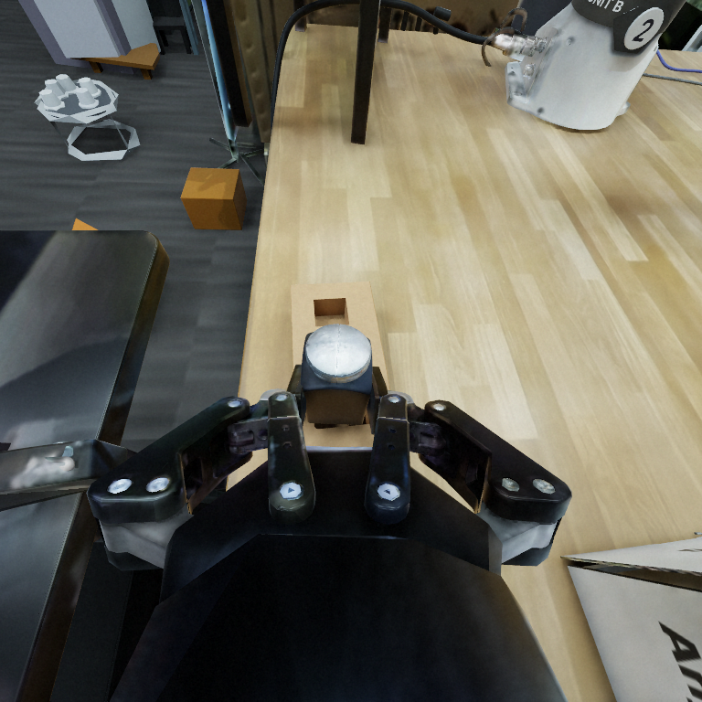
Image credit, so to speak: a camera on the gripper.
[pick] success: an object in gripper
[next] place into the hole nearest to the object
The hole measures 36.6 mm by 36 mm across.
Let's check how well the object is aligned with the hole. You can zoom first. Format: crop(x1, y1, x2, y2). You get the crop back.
crop(240, 290, 400, 450)
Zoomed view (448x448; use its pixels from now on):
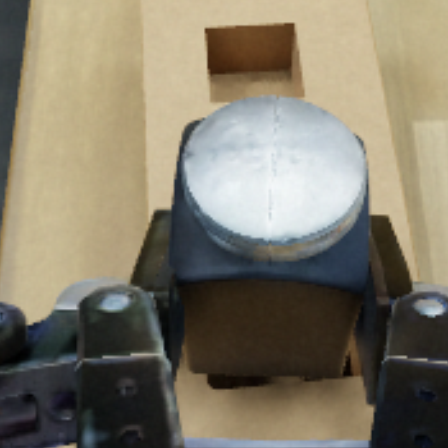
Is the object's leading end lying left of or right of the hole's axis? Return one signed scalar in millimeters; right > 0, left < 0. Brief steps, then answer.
Lower end at x=267, y=304, hole at x=280, y=308
Gap along the axis ≈ 1.1 mm
Pushed straight in, it lands at x=267, y=305
Its miss has a component of 12.6 px left
Scale that way ≈ 4.24 px/mm
Offset = 12.6 / 4.24 = 3.0 mm
Answer: -3.0
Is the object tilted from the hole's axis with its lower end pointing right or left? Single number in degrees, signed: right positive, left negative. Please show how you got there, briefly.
Lower end at x=267, y=304
50 mm back along its center line: x=275, y=206
If it were straight, that would be at x=274, y=209
The difference has a component of 1.1 px right
At about 5.4 px/mm, that's 1.1 / 5.4 = 0.2 mm
Its top leans asin(0.2 / 50) = 0° that way
Answer: 0
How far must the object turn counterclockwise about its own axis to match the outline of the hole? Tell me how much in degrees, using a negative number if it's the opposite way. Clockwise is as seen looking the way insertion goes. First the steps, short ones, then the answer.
Across its lower end, its midline runs from x=192, y=301 to x=342, y=307
Matched to the hole, that would run from x=192, y=310 to x=342, y=297
So it's rolled about 8° clockwise
Answer: 8
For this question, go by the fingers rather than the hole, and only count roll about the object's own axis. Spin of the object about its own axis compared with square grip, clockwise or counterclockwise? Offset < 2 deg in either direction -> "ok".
ok
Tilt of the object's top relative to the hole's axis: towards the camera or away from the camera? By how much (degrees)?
away, 1 deg
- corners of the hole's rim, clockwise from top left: x=198, y=244, x=346, y=232, x=367, y=375, x=207, y=391
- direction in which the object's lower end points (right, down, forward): [-0.07, 0.49, 0.87]
